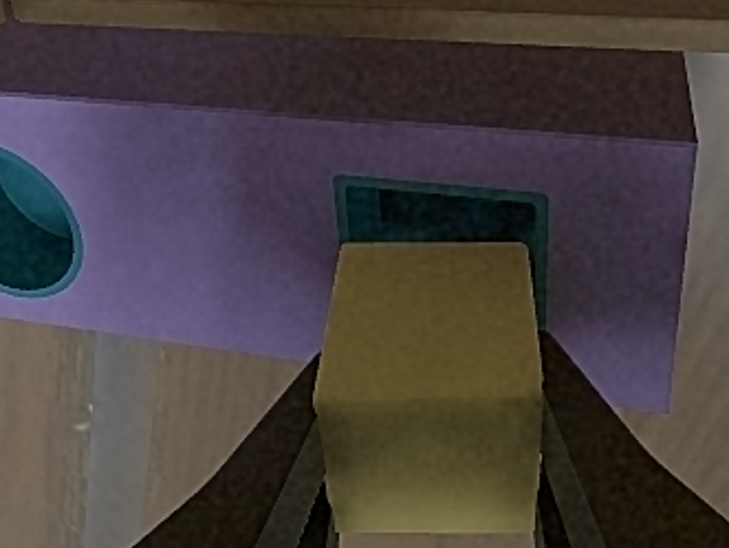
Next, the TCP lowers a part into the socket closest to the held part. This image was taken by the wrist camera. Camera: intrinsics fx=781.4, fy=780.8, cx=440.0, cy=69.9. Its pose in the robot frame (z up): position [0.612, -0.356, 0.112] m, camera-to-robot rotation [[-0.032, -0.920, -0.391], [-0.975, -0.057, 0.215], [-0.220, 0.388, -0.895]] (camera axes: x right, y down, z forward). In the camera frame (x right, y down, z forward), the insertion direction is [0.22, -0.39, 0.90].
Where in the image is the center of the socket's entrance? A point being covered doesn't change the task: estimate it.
[440, 274]

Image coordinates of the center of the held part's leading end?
[435, 307]

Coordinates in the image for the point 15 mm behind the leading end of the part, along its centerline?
[433, 395]

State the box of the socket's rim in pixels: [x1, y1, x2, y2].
[344, 185, 536, 359]

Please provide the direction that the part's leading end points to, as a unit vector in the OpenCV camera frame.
[0.02, -0.49, 0.87]

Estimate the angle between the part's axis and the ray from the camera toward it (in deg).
46.3

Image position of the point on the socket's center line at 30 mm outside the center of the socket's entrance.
[384, 435]

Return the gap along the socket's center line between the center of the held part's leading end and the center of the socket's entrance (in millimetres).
5

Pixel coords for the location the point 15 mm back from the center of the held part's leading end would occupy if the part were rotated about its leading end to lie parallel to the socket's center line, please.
[409, 384]

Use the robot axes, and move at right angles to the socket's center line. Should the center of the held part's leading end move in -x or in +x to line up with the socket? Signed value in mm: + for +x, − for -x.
2

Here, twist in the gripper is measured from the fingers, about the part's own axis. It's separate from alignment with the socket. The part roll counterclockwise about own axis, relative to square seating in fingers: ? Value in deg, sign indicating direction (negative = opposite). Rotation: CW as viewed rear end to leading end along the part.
-0.2

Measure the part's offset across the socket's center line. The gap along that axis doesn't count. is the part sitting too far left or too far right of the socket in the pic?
too far right

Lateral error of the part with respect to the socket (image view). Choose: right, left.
Right

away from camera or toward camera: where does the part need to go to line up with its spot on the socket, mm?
toward camera, 2 mm

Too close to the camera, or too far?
Too far.

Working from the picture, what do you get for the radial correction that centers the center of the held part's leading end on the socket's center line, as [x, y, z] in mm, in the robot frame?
[2.3, 0.2, 0.0]

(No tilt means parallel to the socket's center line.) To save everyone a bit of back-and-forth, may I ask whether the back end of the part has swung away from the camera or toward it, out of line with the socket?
Away

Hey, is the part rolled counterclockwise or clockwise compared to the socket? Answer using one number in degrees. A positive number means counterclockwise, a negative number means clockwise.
-1.6

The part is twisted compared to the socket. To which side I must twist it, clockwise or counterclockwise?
Counterclockwise

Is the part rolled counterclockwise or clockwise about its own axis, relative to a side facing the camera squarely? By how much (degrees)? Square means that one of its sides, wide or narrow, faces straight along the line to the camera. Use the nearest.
2.4° counterclockwise

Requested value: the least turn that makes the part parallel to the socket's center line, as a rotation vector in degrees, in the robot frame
[-12, 6, 0]

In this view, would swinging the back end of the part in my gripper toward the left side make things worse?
No

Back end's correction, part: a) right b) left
b
